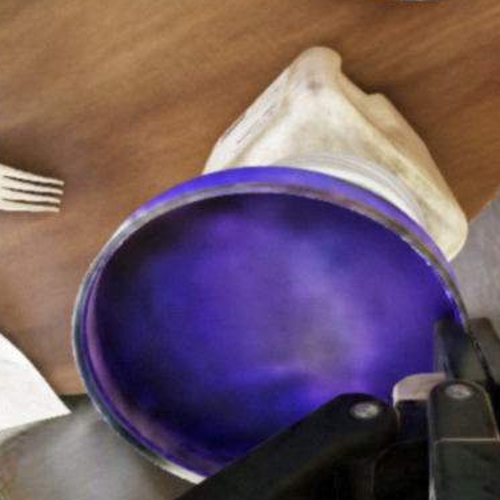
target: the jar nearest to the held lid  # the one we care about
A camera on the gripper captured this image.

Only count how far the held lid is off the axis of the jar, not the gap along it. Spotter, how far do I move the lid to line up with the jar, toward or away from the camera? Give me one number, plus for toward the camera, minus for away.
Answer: -21 mm
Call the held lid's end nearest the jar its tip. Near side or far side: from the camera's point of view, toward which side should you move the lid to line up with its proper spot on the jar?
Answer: Far side
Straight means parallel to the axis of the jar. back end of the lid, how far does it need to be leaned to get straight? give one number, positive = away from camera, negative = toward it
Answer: -5.0°
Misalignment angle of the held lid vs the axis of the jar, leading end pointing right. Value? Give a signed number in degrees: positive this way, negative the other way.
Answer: +4.2
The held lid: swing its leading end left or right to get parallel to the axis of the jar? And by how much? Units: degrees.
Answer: left, 4.2°
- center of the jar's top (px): (322, 274)
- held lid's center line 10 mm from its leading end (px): (272, 362)
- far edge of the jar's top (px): (319, 362)
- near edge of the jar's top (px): (325, 169)
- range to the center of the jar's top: 25.2 cm
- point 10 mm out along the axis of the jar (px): (322, 286)
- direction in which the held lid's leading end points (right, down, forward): [0.05, -0.58, 0.82]
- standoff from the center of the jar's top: 78 mm
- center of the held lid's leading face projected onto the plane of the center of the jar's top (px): (286, 224)
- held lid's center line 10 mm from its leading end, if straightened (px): (275, 360)
